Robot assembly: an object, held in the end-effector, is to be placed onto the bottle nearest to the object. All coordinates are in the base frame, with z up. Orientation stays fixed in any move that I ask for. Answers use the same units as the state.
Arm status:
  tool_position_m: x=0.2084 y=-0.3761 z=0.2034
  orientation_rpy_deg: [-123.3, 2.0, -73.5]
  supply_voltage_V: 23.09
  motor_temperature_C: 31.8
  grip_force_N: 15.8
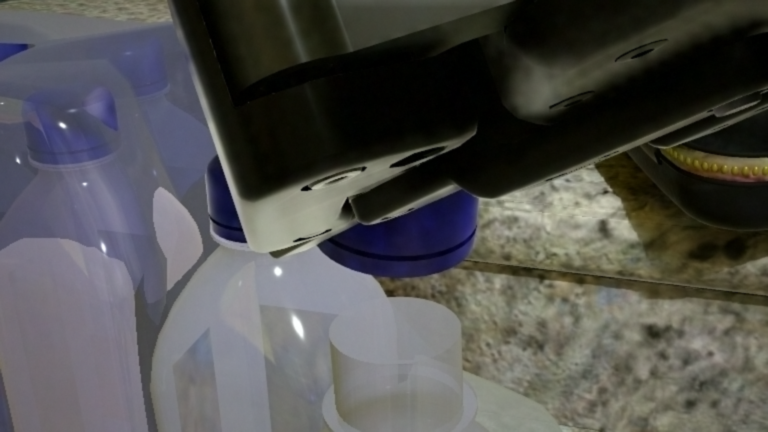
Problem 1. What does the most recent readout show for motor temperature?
31.8 C
